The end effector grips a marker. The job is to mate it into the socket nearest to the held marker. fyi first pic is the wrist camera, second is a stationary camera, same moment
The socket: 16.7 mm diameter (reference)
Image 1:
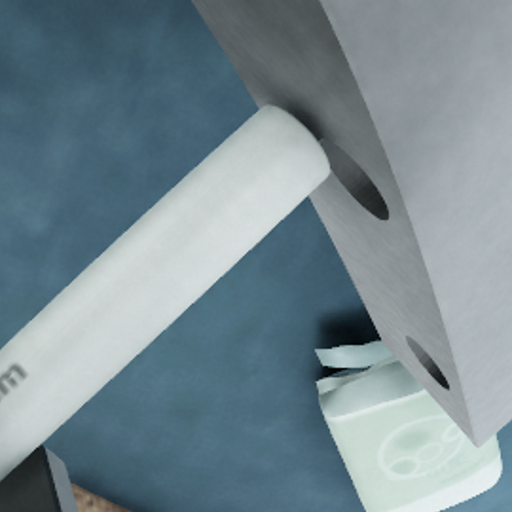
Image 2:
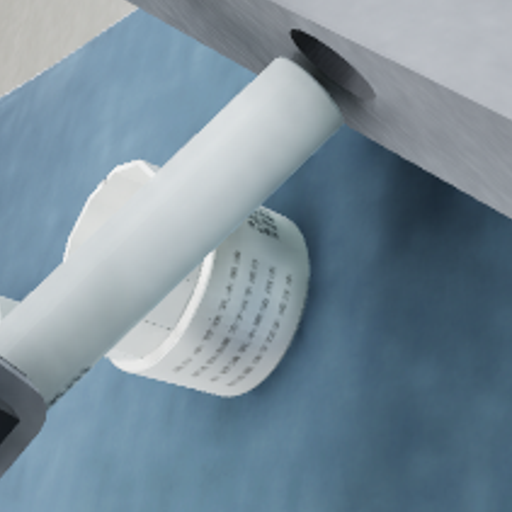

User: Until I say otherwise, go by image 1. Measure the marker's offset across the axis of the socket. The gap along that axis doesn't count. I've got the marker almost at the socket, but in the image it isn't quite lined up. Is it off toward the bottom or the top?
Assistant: top
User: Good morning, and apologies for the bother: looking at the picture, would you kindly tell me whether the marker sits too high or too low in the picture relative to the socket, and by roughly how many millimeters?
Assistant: Too high, by 10.7 mm
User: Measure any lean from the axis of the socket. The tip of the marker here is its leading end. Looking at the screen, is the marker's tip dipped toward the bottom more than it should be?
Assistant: No
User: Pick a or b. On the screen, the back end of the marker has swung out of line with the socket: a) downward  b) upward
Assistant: a
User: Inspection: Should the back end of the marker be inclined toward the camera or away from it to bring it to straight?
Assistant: The back end should be inclined 7° away from the camera.
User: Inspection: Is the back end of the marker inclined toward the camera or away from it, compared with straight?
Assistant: The back end is inclined 7° toward the camera.
